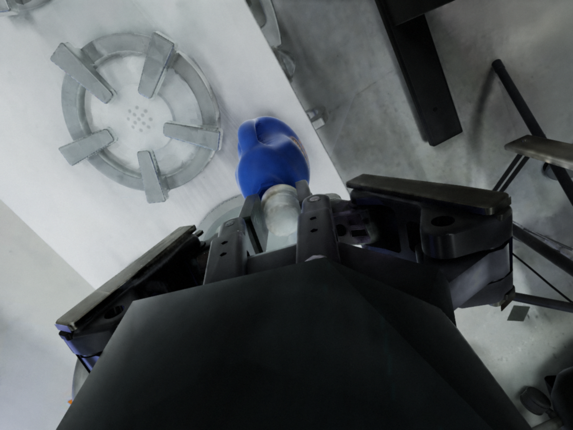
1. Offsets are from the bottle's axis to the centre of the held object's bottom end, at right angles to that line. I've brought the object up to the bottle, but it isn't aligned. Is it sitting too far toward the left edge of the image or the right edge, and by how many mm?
The right edge, 6.8 mm
